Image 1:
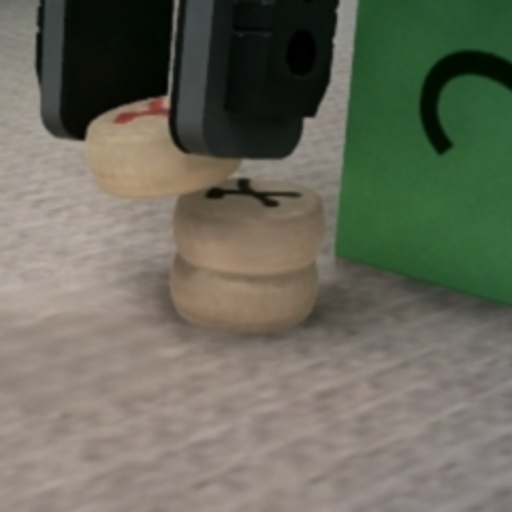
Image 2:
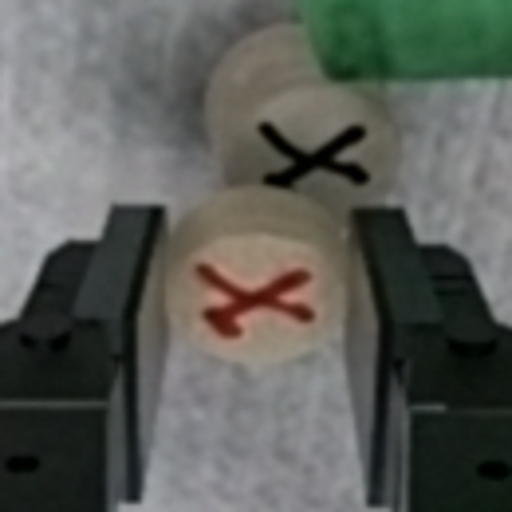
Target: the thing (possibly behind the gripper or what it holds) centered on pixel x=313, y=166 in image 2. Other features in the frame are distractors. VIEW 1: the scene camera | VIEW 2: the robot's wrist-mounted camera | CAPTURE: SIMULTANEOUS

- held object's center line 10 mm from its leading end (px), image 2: (256, 303)
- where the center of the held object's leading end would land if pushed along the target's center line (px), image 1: (170, 198)
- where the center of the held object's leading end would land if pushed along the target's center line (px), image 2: (255, 236)

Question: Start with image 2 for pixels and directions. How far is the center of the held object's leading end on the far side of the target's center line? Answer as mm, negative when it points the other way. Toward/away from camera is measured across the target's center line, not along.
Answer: 9.1

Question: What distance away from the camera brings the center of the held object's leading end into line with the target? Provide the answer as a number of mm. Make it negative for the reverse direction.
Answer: -9.1
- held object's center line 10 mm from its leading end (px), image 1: (160, 113)
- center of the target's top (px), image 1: (249, 194)
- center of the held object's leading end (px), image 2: (257, 251)
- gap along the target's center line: 3.7 mm
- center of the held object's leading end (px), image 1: (169, 175)
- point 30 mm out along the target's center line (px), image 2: (344, 298)

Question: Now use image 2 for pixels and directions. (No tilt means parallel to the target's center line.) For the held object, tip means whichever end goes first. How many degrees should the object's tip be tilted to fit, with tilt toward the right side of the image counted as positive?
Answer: -6°

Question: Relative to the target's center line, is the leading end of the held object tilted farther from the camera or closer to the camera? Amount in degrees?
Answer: closer, 7°

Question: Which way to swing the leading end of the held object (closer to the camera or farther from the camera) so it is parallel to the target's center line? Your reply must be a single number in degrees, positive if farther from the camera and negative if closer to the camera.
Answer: 7

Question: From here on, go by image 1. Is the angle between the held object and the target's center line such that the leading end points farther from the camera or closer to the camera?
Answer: farther

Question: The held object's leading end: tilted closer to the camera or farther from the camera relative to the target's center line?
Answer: farther
